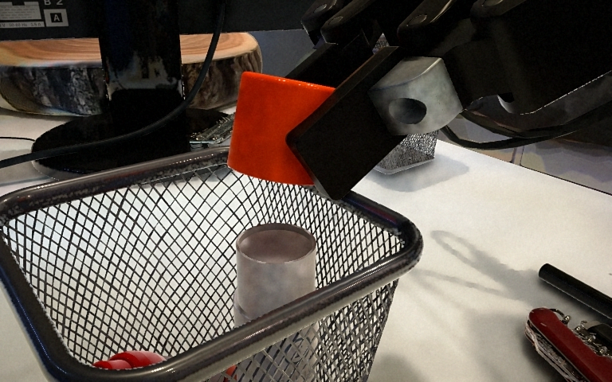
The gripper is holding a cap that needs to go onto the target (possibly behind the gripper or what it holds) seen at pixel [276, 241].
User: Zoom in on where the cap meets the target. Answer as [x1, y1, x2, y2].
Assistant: [80, 10, 410, 340]
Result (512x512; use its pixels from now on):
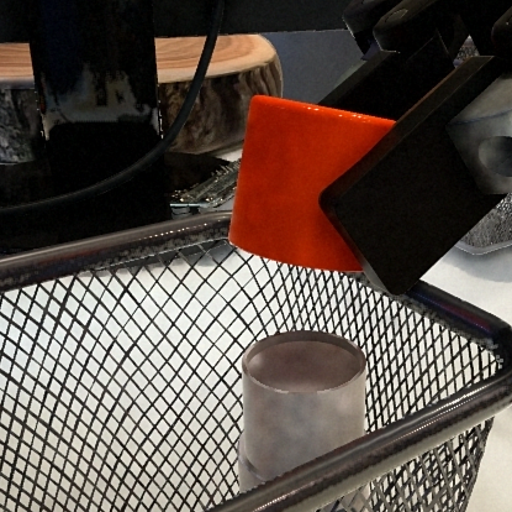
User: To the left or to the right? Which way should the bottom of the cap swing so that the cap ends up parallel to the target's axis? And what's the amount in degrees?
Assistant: Right, 10°
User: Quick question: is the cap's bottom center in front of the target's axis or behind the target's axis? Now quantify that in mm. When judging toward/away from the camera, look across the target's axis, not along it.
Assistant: Behind, 0.5 mm
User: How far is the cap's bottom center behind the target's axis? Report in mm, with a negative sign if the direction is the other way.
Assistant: 0.5
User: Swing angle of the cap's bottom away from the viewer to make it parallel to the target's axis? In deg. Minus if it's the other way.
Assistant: 12
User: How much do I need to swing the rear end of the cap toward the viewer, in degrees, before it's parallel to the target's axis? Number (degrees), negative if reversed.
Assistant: 12
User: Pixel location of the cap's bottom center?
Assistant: (304, 251)
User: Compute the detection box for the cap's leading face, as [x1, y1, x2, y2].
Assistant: [227, 232, 378, 272]
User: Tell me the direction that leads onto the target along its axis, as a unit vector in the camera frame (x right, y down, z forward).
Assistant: [-0.03, 0.91, 0.42]
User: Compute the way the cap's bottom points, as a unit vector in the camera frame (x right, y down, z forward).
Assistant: [-0.18, 0.96, 0.21]
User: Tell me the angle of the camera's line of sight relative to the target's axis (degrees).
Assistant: 59°
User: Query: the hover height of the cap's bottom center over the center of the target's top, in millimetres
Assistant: 21.9 mm
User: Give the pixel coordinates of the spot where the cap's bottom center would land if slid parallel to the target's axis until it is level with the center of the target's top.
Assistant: (303, 358)
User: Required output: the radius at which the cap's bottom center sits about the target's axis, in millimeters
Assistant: 0.5 mm
